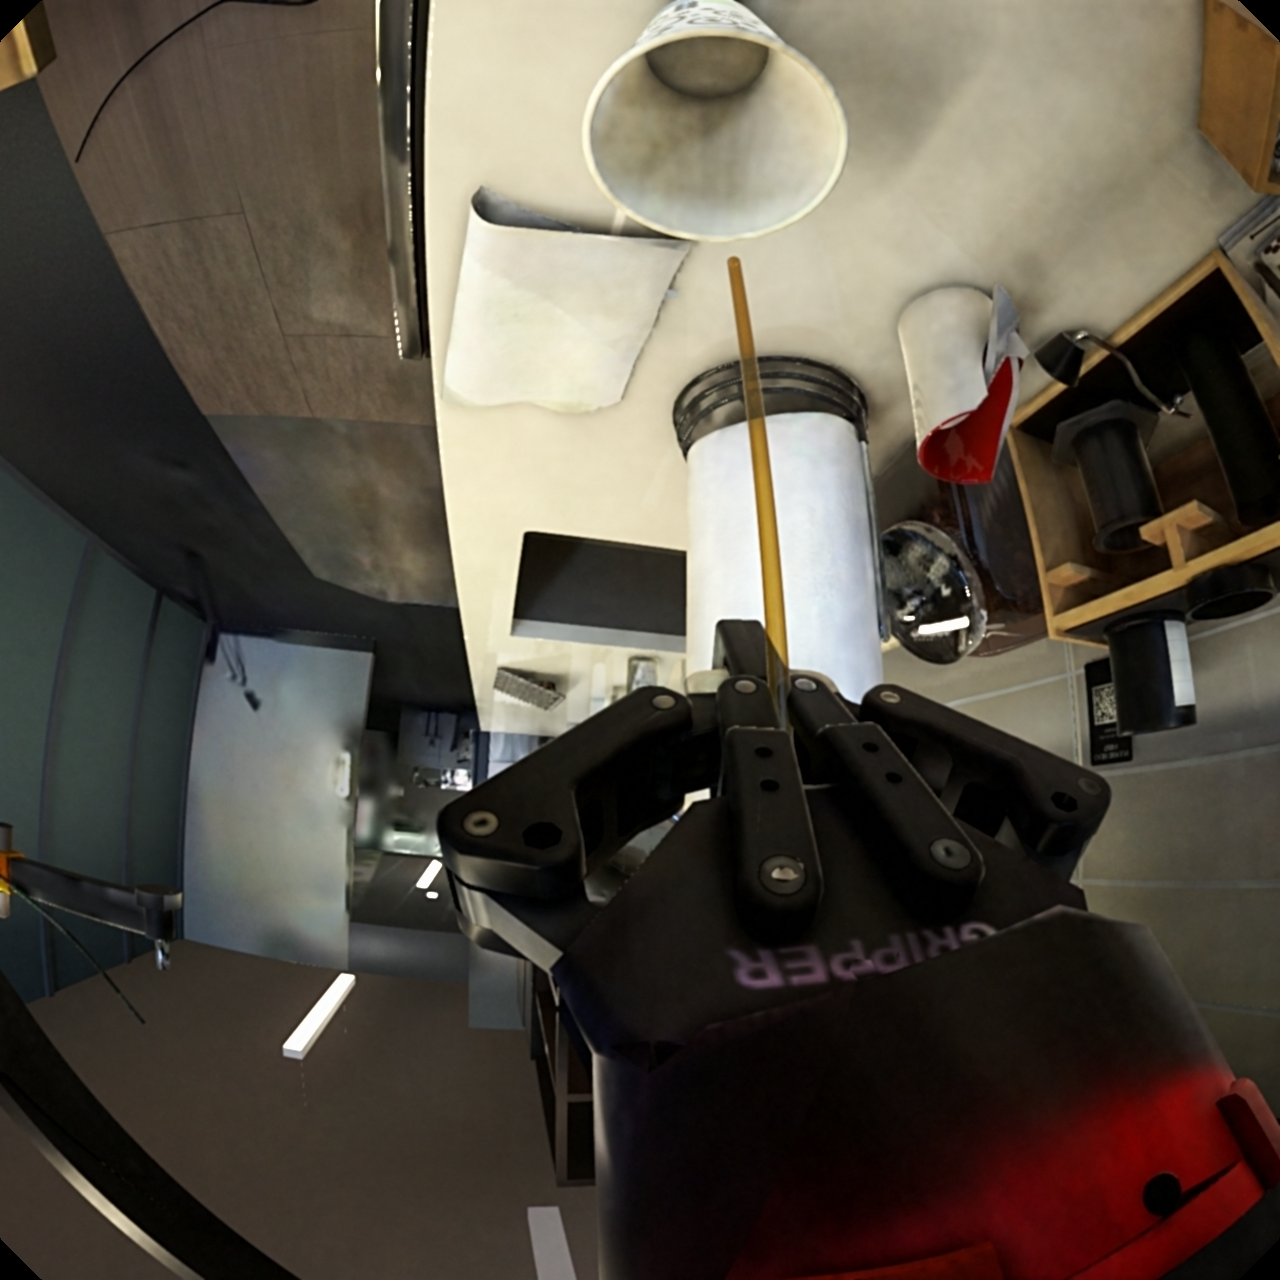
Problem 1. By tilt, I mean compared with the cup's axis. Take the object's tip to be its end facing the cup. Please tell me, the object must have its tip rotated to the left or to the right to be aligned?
To the right.

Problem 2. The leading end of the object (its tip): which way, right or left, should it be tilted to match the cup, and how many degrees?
Right, 2.2°

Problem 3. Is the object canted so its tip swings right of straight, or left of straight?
Left

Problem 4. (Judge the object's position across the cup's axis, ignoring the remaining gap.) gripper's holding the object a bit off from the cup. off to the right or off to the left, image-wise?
to the right

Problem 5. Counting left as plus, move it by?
1 mm

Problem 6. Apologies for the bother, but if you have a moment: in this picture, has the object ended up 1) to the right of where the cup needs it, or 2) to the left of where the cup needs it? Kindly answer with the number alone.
1

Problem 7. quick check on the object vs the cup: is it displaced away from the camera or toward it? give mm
away from the camera, 34 mm

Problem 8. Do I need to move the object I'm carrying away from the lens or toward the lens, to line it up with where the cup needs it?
I need to move it toward the lens.

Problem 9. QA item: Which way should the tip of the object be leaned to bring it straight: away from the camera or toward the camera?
The tip should be leaned 4.3° toward the camera.

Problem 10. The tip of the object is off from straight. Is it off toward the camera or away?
away
